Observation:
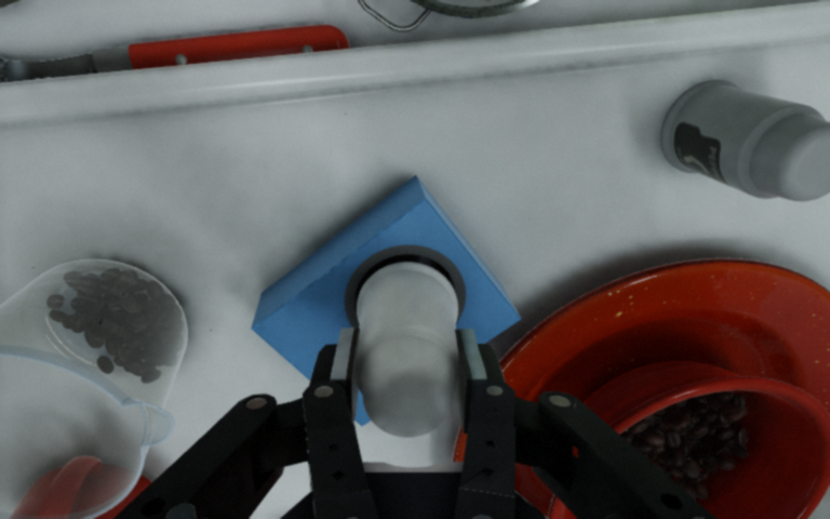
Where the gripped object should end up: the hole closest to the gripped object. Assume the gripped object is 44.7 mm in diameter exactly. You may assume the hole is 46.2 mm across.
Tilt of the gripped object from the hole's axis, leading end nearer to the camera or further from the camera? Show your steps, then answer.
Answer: If it were straight, the gripped object would be seen about 31° from end-on
It's seen about 26° from end-on
Its rear end leans 31 - 26 = 5° nearer to the camera, so its leading end points further from the camera
=> further
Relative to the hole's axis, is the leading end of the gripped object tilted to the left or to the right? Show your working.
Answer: Leading end at [407, 307]
50 mm back along its center line: [408, 369]
If it were straight, that would be at [422, 379]
The difference has a component of 12.0 px to the left
At about 2.81 px/mm, that's 12.0 / 2.81 = 4.3 mm
Its rear end leans asin(4.3 / 50) = 5° that way, so its leading end points to the right
=> right
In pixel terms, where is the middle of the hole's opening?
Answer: [405, 300]
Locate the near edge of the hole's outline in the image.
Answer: [396, 255]
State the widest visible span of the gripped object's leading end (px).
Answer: 101 px
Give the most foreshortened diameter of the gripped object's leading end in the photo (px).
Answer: 91 px
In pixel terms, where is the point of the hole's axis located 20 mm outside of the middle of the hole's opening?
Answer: [410, 324]
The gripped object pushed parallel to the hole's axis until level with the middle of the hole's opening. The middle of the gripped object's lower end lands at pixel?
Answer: [406, 302]
